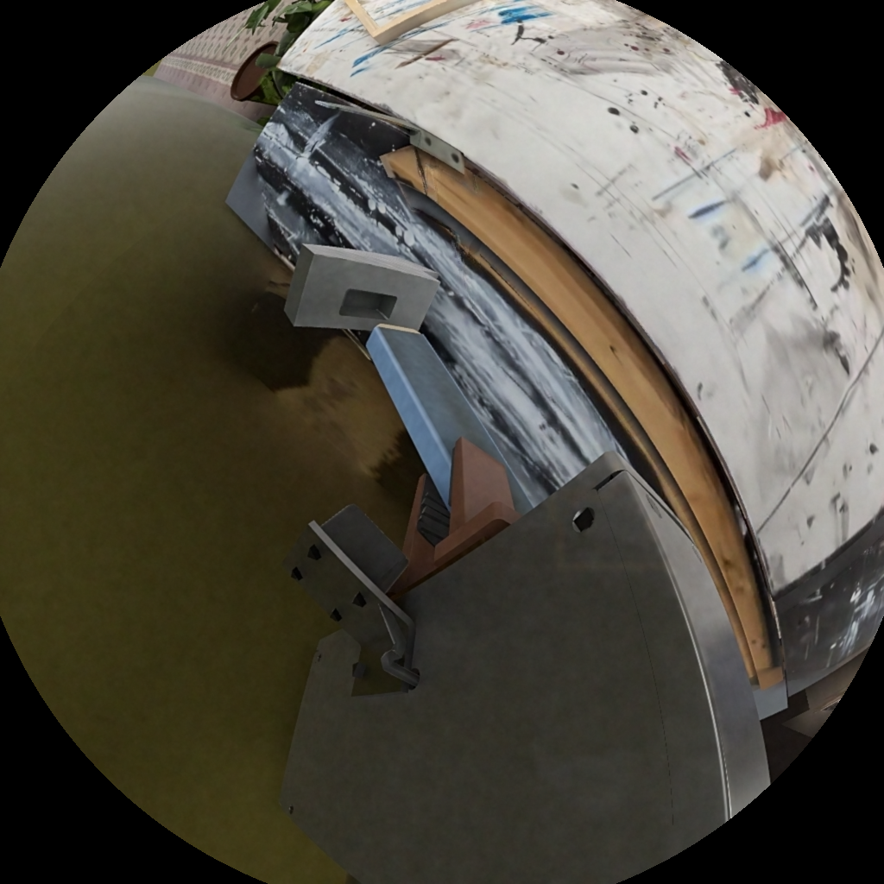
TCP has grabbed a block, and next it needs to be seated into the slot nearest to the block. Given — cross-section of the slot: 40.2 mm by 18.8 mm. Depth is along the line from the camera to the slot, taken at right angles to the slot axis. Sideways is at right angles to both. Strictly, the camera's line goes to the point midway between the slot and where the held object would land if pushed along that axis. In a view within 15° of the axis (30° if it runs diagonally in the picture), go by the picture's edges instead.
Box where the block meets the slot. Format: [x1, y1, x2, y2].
[290, 220, 580, 510]
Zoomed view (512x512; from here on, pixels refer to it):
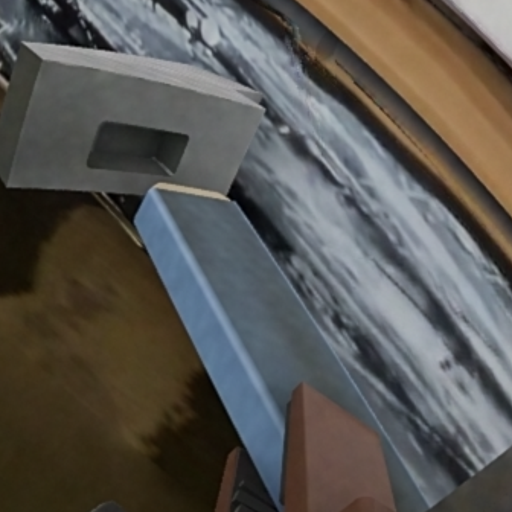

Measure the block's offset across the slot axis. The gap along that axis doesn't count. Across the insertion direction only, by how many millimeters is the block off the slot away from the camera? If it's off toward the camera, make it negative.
+17 mm

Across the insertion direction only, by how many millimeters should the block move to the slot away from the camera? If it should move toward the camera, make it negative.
-17 mm

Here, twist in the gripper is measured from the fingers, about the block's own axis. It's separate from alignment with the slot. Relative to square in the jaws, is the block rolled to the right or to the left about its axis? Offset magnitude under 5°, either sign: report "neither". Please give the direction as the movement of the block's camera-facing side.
Left

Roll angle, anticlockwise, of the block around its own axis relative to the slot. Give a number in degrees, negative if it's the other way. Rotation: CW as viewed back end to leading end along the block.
-0.1

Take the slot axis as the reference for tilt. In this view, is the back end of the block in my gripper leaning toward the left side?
Yes

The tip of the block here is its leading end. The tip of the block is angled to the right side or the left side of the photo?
It is angled to the right side.
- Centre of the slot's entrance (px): (139, 150)
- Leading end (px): (181, 204)
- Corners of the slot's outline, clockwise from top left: (100, 120), (191, 135), (173, 177), (84, 167)
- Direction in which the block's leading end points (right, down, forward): [-0.44, -0.79, 0.43]
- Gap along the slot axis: 20 mm
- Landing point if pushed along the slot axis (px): (156, 180)
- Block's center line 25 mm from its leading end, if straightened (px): (218, 239)
